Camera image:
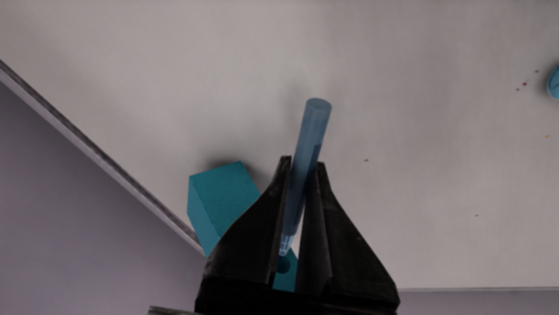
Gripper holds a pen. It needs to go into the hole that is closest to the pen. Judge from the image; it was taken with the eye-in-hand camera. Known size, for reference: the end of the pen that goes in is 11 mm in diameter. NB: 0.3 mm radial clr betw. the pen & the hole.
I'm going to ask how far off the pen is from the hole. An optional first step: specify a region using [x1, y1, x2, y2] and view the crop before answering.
[240, 190, 340, 290]
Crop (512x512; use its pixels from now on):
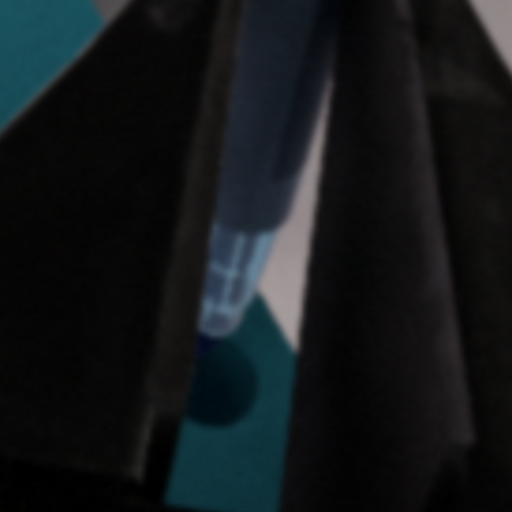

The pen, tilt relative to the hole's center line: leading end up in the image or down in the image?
down

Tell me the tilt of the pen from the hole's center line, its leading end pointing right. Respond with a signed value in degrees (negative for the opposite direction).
4.4

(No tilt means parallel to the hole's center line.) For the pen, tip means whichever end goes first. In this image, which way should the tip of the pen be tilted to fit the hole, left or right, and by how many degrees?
Left, 4.4 degrees

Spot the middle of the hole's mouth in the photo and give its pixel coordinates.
[212, 380]

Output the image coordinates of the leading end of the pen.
[205, 349]

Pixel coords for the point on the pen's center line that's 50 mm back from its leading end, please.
[282, 44]

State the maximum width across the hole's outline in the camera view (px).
97 px

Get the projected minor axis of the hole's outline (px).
88 px

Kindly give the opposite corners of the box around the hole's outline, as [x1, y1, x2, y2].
[166, 334, 258, 427]

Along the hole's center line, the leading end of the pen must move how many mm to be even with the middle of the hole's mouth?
7.3 mm

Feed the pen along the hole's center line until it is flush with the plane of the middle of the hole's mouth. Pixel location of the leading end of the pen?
[191, 371]

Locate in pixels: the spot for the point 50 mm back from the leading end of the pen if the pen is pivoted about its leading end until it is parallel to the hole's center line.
[329, 156]
